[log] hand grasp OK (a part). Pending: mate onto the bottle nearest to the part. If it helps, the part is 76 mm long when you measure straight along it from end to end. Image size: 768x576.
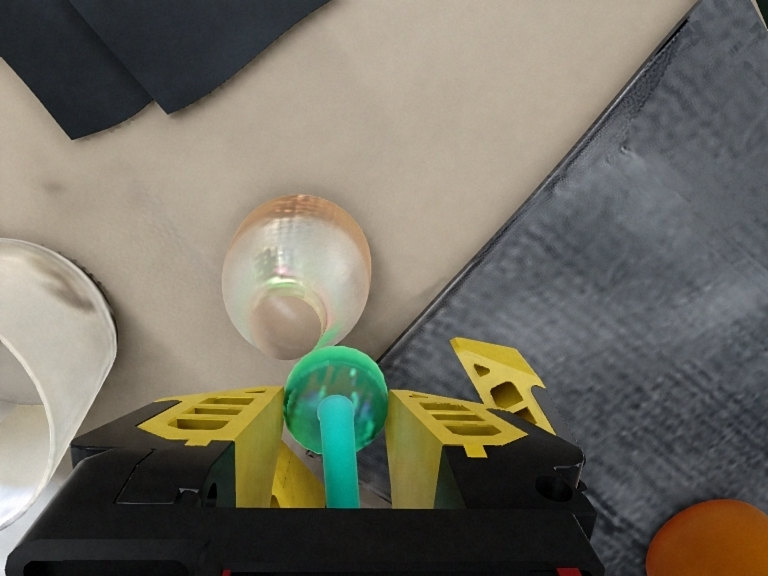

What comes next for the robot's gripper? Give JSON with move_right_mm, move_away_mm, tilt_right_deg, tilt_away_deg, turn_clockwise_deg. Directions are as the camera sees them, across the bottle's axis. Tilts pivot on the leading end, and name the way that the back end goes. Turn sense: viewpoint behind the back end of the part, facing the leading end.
{"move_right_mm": -18.2, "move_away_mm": -12.0, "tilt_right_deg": 1, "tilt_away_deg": 5, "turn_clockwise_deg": 0}
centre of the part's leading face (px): (336, 392)
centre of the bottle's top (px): (285, 328)
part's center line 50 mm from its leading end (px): (335, 492)
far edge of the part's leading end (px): (331, 437)
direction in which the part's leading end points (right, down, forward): [-0.09, -0.23, 0.97]
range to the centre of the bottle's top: 17.2 cm
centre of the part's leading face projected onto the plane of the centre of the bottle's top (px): (335, 363)
